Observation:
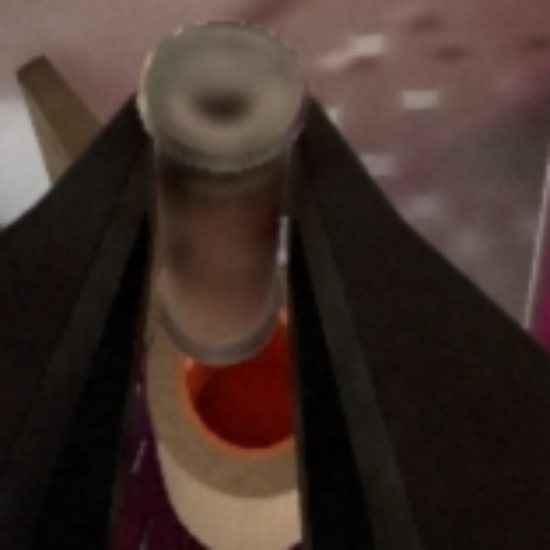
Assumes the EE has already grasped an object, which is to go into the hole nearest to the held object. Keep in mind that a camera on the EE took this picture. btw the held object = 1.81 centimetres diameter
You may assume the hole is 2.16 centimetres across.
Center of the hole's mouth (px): (252, 370)
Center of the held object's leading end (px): (219, 299)
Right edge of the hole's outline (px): (320, 372)
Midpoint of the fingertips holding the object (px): (224, 128)
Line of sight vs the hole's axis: 15.9°
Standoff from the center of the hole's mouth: 23.4 mm
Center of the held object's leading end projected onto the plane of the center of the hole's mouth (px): (220, 352)
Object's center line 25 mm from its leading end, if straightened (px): (217, 225)
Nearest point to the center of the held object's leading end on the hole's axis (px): (255, 319)
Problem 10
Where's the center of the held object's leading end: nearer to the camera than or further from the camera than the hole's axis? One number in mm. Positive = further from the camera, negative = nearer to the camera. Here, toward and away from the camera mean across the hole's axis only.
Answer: +2.5
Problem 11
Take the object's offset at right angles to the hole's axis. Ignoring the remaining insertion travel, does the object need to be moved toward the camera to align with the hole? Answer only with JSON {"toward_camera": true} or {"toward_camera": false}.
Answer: {"toward_camera": true}
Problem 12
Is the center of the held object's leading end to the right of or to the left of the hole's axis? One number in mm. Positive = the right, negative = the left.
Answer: -5.2
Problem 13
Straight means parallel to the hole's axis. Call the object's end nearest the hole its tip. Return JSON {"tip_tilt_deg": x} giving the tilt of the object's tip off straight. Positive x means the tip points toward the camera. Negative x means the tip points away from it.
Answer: {"tip_tilt_deg": 3.5}
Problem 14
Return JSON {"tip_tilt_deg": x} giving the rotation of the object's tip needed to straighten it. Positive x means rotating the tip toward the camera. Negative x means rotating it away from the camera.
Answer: {"tip_tilt_deg": -3.5}
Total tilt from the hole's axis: 3.6°
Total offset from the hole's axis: 5.8 mm
